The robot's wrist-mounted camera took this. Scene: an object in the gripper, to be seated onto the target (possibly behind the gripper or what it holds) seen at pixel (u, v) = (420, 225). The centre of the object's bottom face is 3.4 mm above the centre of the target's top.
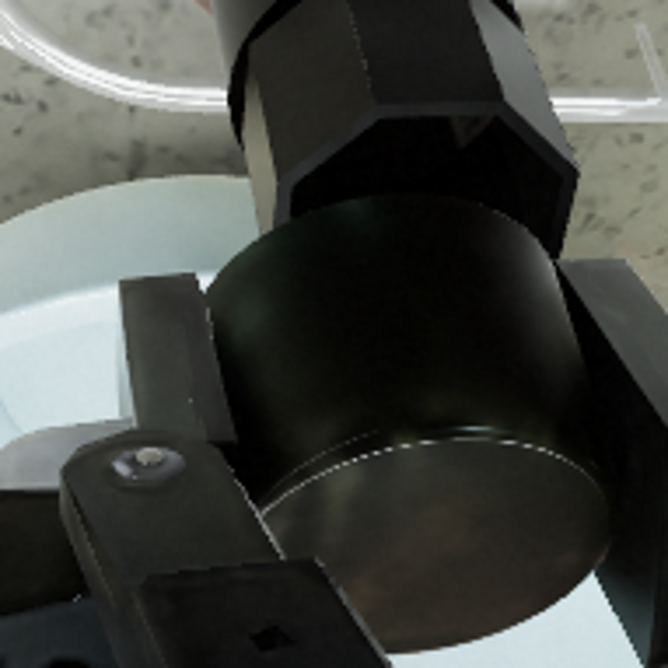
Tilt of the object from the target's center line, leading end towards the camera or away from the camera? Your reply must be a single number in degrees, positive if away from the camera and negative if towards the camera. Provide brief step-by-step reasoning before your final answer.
Leading end at (370, 324)
20 mm back along its center line: (407, 498)
If it were straight, that would be at (409, 483)
The difference has a component of 16.0 px away from the camera
At about 7.89 px/mm, that's 16.0 / 7.89 = 2.0 mm
Its rear end leans asin(2.0 / 20) = 6° that way, so its leading end points towards the camera
Answer: -6
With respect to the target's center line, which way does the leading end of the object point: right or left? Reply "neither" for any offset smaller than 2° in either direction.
neither
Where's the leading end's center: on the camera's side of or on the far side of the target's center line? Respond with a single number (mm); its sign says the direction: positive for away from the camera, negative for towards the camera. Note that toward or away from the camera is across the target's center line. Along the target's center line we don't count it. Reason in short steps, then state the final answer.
Leading end at (370, 324), target at (420, 225)
Gap along the axis ≈ 3.4 mm
Pushed straight on, it lands at (364, 299)
Its miss has a component of 57.1 px away from the camera
Scale that way ≈ 8.13 px/mm
Offset = 57.1 / 8.13 = 7.0 mm
Answer: 7.0
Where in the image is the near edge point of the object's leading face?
(333, 197)
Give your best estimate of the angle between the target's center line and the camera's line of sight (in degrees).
41°
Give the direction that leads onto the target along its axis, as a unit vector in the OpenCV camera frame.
[-0.04, -0.68, 0.73]
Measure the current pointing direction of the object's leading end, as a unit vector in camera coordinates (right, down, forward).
[-0.05, -0.75, 0.66]
